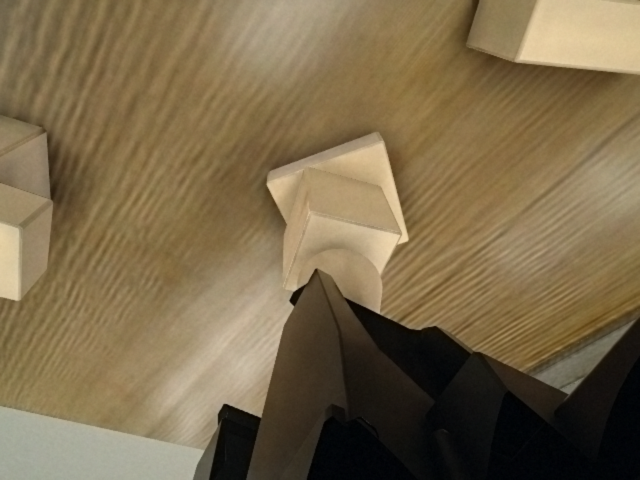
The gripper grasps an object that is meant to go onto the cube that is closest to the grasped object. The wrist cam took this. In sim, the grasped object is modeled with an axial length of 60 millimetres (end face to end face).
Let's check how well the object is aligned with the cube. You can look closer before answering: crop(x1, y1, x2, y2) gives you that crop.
crop(180, 140, 430, 390)
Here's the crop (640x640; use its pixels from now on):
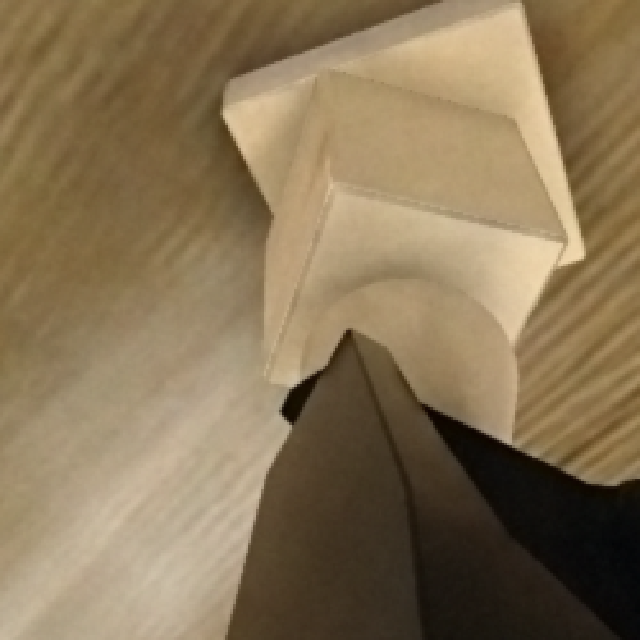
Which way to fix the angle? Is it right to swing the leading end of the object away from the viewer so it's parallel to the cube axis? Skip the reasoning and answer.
no
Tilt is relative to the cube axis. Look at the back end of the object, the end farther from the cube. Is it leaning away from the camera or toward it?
Toward it
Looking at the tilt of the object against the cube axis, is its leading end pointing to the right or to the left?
right
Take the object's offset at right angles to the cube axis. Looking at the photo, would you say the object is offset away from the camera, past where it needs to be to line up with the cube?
Yes
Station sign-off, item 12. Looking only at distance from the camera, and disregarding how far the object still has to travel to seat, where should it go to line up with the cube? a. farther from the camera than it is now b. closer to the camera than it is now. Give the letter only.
b
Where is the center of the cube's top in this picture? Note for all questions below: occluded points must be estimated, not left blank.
[410, 316]
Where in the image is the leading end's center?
[407, 378]
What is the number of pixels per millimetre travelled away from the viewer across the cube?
6.3
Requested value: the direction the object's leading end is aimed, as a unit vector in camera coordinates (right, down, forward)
[0.06, -0.32, 0.95]
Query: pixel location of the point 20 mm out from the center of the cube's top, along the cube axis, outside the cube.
[435, 444]
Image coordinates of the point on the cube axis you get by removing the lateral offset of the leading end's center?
[421, 371]
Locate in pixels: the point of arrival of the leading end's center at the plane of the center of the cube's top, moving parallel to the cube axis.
[398, 323]
